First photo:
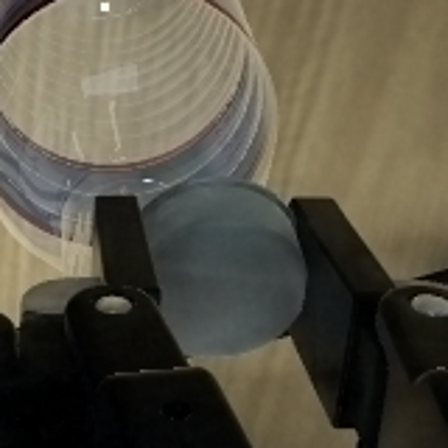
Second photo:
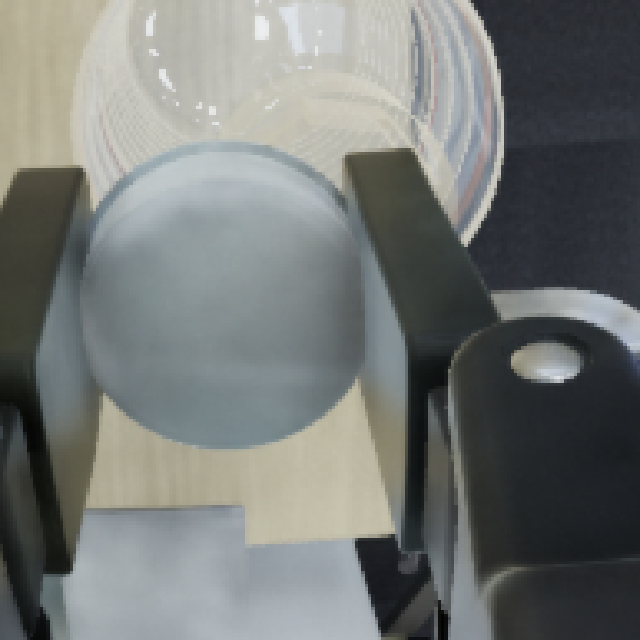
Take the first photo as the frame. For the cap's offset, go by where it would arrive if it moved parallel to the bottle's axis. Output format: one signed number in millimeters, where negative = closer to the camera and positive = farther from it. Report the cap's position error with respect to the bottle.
-3
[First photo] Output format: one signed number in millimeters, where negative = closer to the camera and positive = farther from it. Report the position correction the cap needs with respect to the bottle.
3
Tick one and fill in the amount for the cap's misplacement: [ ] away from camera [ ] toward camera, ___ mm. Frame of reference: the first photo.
Toward camera, 3 mm
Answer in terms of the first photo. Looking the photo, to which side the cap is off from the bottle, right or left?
Right
